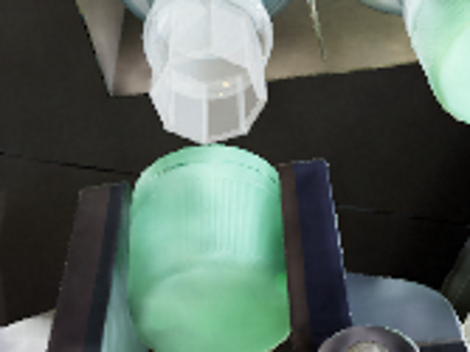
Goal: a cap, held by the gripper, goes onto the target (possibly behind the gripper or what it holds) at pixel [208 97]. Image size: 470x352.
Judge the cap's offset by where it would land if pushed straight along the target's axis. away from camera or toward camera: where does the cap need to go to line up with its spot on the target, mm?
toward camera, 6 mm

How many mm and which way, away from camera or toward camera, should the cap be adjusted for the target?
6 mm toward the camera.

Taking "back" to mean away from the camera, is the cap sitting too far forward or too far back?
too far back

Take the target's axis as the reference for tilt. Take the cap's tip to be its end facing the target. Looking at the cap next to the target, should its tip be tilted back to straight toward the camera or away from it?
Its tip should be tilted back away from the camera.

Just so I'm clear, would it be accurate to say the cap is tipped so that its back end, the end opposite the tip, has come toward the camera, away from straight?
No

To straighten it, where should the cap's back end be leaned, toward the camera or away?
It should be leaned toward the camera.
